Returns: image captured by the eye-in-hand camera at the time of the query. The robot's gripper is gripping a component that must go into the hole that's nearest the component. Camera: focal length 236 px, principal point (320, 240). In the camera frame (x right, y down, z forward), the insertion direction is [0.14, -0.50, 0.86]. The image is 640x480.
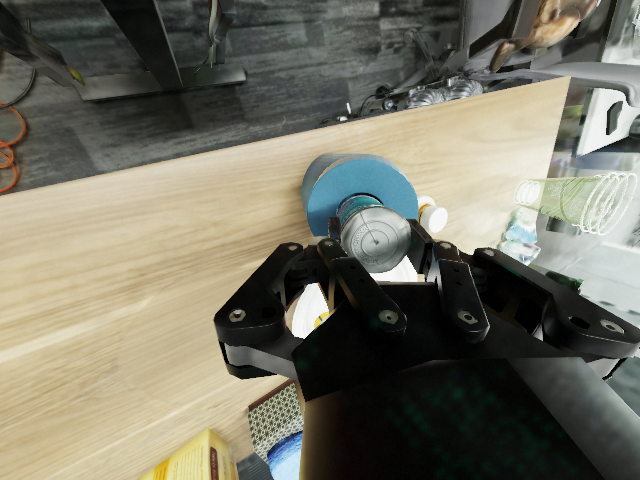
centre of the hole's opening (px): (360, 216)
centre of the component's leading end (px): (360, 220)
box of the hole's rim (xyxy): [336, 192, 386, 237]
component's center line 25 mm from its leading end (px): (365, 227)
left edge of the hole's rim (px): (335, 217)
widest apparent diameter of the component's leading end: 51 px
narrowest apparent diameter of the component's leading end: 48 px
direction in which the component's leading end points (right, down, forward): [0.02, -0.30, 0.95]
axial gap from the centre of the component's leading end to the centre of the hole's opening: 0.011 m
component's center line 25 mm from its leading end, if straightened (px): (361, 233)
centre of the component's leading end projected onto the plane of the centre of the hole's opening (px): (360, 215)

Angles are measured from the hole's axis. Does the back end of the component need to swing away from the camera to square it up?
Yes

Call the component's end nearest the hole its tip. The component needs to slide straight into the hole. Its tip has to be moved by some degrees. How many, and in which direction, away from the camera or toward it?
12 degrees, toward the camera.

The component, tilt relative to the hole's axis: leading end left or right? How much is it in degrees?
8° left

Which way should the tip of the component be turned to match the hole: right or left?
Right
